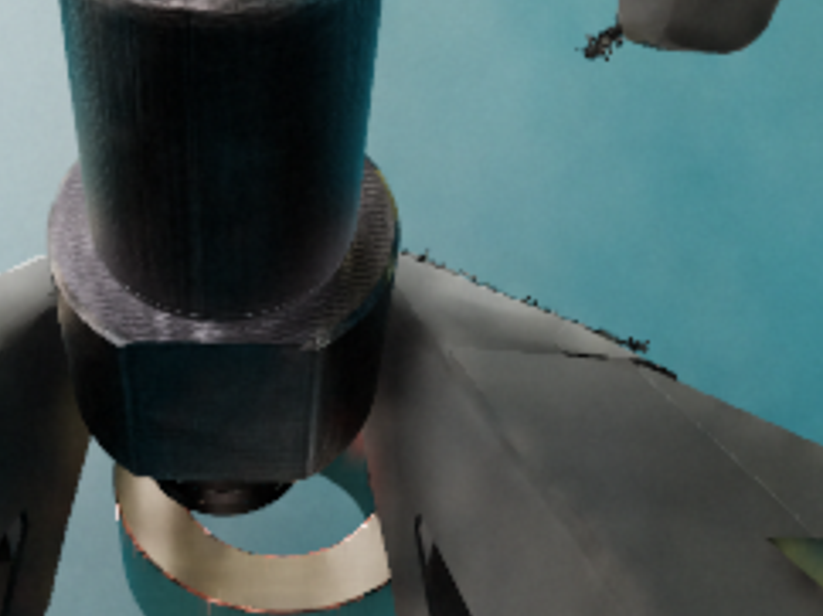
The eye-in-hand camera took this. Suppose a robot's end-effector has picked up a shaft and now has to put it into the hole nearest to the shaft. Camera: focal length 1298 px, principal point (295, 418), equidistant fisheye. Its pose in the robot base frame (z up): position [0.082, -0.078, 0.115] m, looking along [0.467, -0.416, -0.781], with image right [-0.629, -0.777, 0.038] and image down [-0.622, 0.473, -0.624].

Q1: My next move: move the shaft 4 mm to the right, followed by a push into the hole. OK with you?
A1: No. Swing the shaft's top 7° away from the viewer, pivoting on its lower end. Then make that move, and guide it straight in.

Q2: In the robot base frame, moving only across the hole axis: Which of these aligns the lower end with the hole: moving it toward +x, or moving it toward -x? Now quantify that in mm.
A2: 3 mm -x

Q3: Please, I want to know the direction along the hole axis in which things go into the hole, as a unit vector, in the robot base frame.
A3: [0.00, 0.00, -1.00]

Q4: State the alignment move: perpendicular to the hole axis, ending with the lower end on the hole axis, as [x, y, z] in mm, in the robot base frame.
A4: [-2.5, -3.4, 0.0]
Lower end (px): (223, 453)
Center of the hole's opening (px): (280, 468)
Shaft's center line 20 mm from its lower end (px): (220, 287)
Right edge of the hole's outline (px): (383, 470)
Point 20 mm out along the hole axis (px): (289, 278)
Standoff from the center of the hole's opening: 2 mm
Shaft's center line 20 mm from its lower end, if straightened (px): (222, 256)
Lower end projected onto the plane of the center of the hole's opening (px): (223, 469)
